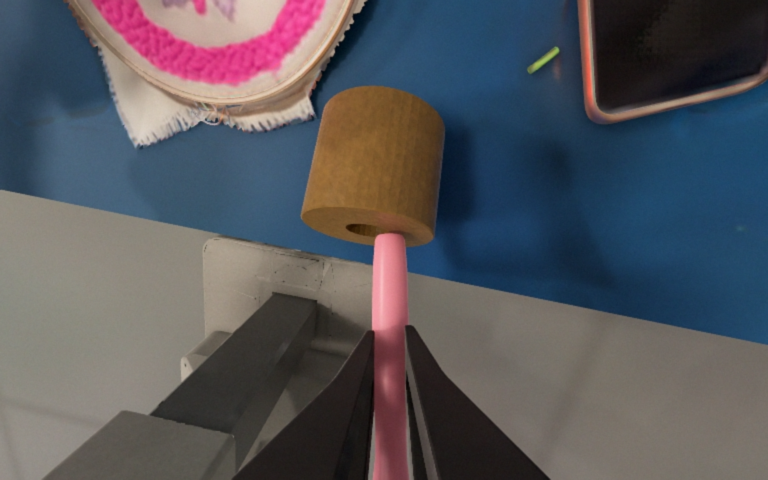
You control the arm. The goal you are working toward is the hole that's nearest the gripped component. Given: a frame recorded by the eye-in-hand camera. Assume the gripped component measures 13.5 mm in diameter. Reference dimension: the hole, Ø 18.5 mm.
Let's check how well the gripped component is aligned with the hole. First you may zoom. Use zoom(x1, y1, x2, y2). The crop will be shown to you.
zoom(290, 170, 500, 380)
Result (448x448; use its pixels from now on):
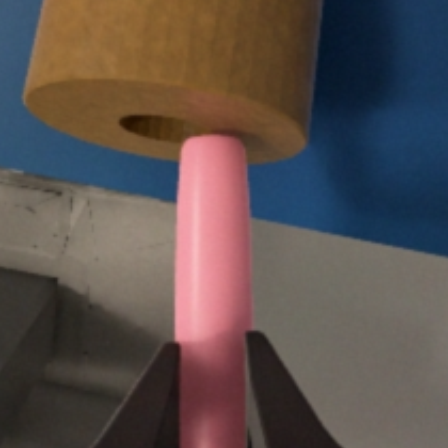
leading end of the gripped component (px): (213,142)
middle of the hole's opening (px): (165,129)
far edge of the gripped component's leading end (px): (210,149)
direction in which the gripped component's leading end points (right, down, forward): [0.00, -0.97, 0.23]
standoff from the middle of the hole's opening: 2.7 mm
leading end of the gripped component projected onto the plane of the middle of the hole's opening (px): (214,128)
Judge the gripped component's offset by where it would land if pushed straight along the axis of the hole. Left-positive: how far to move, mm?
9.2 mm
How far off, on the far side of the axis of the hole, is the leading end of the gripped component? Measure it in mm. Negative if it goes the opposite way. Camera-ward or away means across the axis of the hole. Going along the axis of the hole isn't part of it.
-6.2
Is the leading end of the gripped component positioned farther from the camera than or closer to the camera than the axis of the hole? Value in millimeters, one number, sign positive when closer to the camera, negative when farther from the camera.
6.2
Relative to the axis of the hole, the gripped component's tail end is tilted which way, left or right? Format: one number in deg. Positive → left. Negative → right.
-8
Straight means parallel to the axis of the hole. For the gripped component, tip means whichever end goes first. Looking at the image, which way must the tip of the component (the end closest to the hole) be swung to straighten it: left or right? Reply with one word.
right
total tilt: 8°
